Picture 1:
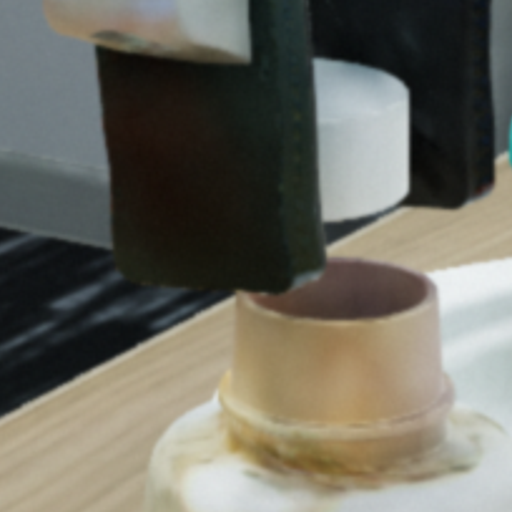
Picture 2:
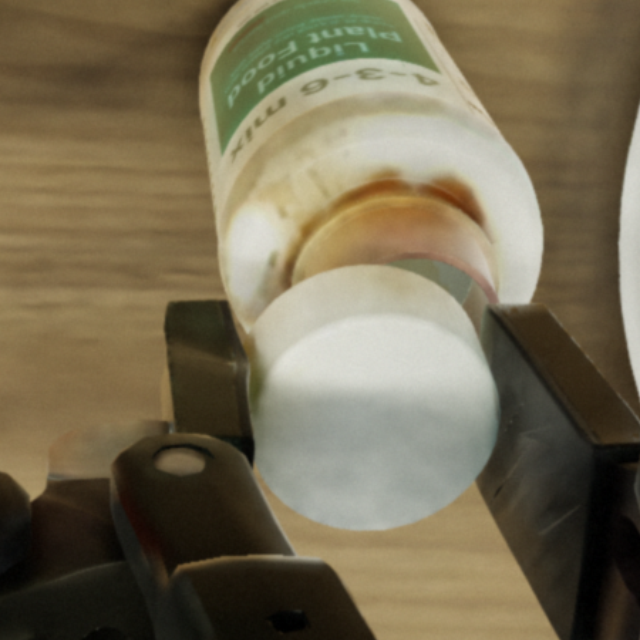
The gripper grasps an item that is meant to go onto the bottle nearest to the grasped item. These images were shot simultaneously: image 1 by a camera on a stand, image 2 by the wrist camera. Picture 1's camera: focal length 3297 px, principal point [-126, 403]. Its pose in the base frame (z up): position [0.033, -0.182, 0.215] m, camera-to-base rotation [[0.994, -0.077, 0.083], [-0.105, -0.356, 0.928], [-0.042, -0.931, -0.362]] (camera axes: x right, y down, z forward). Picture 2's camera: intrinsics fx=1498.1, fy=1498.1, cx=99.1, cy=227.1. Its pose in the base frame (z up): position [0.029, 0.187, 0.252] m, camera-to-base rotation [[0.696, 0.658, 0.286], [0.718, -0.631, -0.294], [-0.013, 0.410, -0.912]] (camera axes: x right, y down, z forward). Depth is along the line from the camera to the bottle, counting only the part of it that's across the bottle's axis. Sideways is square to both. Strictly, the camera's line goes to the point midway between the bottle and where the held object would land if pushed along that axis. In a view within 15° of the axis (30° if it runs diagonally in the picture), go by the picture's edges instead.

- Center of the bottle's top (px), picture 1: [337, 289]
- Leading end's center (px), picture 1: [279, 190]
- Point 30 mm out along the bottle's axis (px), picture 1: [339, 21]
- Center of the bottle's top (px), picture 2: [410, 334]
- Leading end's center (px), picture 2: [357, 372]
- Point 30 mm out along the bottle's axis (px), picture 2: [463, 475]
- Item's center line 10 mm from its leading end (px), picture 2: [373, 420]
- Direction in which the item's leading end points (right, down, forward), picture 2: [-0.01, -0.42, 0.91]
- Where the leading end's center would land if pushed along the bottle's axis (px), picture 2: [341, 317]
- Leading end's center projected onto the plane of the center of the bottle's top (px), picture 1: [279, 307]

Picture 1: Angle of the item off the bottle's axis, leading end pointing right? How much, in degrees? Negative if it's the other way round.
-1

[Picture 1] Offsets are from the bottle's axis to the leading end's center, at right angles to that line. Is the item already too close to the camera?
Yes

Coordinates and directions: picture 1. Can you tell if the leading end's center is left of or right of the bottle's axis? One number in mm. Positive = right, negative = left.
-6

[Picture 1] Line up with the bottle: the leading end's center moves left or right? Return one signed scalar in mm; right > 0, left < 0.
6

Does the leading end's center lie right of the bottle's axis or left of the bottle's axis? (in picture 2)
Left
